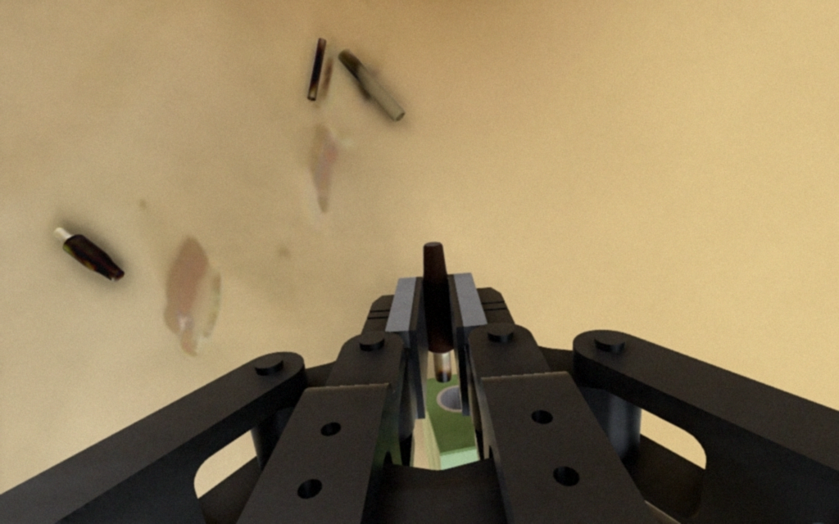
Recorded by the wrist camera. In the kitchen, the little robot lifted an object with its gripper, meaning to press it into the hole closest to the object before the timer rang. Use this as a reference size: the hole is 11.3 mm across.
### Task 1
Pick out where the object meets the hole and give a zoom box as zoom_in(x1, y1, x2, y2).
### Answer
zoom_in(350, 280, 510, 440)
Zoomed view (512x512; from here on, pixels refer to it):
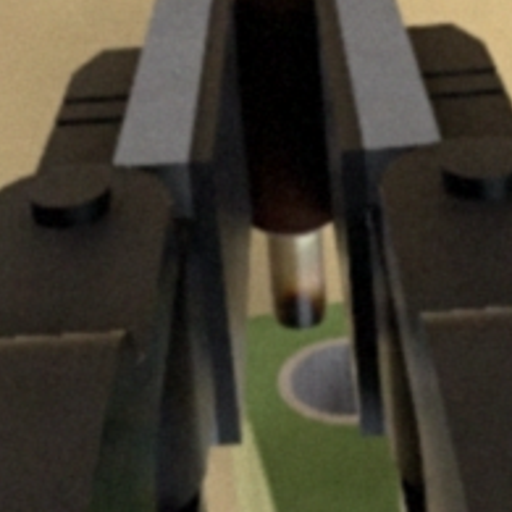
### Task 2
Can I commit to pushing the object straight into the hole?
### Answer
No. Shift the object 4.2 mm right and 1.8 mm closer to the camera. Then slide it straight in.
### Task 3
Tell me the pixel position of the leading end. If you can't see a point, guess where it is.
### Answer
x=300, y=315
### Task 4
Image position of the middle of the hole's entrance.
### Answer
x=348, y=378
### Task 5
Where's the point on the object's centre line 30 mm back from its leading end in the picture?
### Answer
x=276, y=25
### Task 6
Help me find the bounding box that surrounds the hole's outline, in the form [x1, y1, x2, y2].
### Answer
[290, 344, 406, 415]
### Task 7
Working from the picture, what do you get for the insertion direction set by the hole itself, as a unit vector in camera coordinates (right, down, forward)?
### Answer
[0.09, 0.95, 0.30]
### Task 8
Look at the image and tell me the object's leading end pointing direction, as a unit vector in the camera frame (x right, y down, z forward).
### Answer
[0.09, 0.95, 0.30]
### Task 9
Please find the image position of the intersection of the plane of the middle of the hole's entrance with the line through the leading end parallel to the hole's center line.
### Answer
x=304, y=369
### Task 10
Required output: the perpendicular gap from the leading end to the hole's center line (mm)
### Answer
4.5 mm
